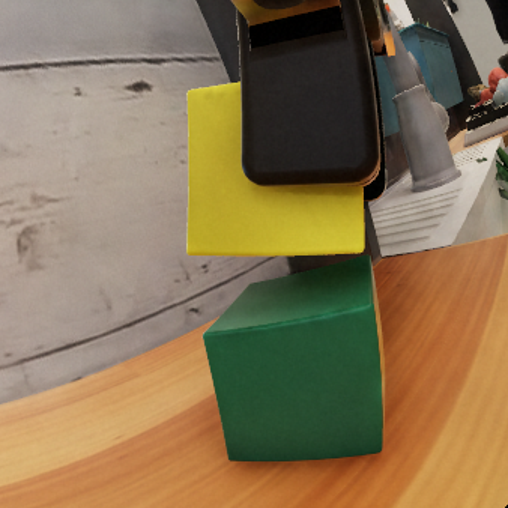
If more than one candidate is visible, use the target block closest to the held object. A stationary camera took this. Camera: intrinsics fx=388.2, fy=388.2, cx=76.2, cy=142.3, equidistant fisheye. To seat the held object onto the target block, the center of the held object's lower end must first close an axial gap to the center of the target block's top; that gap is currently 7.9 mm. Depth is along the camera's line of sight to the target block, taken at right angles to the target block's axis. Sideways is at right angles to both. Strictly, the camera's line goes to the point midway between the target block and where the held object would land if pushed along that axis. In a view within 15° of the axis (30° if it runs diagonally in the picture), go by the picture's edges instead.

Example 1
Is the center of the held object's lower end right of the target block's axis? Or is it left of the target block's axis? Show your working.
Leading end at [281, 253], target block at [297, 291]
Gap along the axis ≈ 7.9 mm
Pushed straight on, it lands at [290, 292]
Its miss has a component of 7.1 px left
Scale that way ≈ 5.19 px/mm
Offset = 7.1 / 5.19 = 1.4 mm
So: left
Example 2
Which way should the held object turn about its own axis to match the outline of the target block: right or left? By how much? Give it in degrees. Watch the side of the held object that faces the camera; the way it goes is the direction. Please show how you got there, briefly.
Across its leading end, its midline runs from [209, 253] to [356, 250]
Matched to the target block, that would run from [212, 253] to [357, 250]
So it's rolled about 6° right
So: 6° left
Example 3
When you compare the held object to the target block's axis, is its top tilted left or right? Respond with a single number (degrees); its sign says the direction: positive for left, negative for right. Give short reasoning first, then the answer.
Leading end at [281, 253]
10 mm back along its center line: [282, 200]
If it were straight, that would be at [268, 203]
The difference has a component of 13.7 px right
At about 5.17 px/mm, that's 13.7 / 5.17 = 2.6 mm
Its top leans asin(2.6 / 10) = 15° that way, so its leading end points left
So: -15
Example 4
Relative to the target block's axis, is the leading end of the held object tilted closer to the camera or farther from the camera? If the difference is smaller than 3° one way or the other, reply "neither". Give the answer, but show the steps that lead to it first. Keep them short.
If it were straight, the held object would be seen about 79° from end-on
It's seen about 89° from end-on
Its top leans 89 - 79 = 10° farther from the camera, so its leading end points closer to the camera
So: closer
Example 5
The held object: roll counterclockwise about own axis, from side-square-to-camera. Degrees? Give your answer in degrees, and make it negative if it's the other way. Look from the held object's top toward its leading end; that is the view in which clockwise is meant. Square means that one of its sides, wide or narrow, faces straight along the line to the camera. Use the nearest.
-6
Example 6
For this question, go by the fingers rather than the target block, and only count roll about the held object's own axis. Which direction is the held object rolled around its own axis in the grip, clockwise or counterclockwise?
counterclockwise
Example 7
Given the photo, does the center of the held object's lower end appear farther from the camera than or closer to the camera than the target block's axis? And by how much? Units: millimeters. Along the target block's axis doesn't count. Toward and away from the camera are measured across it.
1.0 mm farther
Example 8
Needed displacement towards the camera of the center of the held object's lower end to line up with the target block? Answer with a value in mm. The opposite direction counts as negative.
1.0
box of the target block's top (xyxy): [199, 252, 374, 334]
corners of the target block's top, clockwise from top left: [248, 282], [370, 252], [374, 303], [199, 334]
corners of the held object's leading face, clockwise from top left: [184, 255], [227, 252], [351, 249], [364, 252]
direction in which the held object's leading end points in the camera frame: [-0.06, 0.97, -0.25]
